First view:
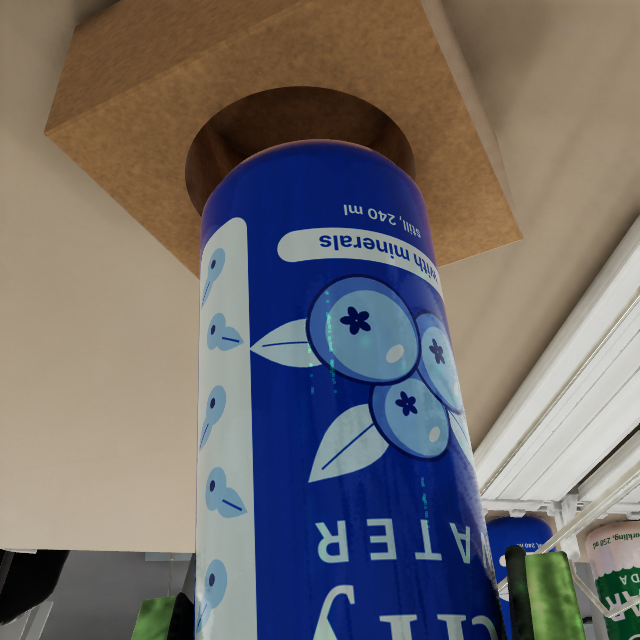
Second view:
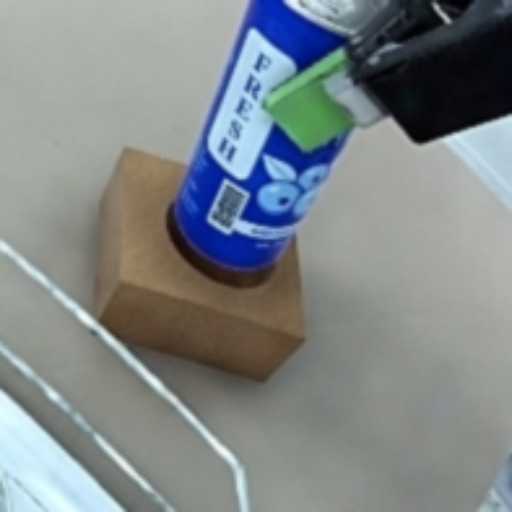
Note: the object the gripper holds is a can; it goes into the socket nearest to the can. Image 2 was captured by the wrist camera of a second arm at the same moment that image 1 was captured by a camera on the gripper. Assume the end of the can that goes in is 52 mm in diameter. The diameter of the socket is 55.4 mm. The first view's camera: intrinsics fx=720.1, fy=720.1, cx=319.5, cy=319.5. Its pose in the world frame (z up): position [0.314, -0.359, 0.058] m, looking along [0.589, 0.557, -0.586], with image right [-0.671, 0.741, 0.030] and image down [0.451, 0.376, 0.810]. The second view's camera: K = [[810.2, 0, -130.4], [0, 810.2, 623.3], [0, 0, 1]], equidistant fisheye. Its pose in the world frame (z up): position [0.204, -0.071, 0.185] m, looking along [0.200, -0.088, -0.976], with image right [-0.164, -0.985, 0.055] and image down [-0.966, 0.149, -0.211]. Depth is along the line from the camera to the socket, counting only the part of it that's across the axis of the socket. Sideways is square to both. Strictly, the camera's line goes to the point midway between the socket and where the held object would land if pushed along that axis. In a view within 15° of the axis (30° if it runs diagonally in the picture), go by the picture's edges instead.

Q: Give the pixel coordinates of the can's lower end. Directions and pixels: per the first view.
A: [312, 208]
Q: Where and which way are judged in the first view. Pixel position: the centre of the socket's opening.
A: [300, 183]
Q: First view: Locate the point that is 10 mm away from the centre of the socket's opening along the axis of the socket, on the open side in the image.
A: [301, 213]
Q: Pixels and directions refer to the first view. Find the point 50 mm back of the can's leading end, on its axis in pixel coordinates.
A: [328, 403]
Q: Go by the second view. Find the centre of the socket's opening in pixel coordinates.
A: [222, 238]
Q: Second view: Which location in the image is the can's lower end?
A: [227, 229]
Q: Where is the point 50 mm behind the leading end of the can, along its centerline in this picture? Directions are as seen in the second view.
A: [264, 152]
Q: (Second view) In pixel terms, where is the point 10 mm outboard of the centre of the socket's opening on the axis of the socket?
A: [231, 225]
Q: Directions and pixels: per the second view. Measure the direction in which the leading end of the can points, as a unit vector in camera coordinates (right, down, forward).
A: [0.04, 0.24, 0.97]
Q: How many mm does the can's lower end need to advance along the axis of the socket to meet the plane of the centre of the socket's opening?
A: 8.4 mm
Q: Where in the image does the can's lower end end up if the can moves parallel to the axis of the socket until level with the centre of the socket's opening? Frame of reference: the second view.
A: [219, 241]
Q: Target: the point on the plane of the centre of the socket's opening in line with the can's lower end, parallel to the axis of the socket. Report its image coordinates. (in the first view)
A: [311, 183]
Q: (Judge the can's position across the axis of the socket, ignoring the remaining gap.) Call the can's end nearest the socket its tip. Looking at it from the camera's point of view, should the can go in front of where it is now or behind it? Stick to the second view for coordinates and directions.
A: behind
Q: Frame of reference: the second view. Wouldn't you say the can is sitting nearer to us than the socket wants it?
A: Yes
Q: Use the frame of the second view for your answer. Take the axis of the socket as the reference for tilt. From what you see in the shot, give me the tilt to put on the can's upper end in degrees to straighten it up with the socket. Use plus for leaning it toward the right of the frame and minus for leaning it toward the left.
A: 5°
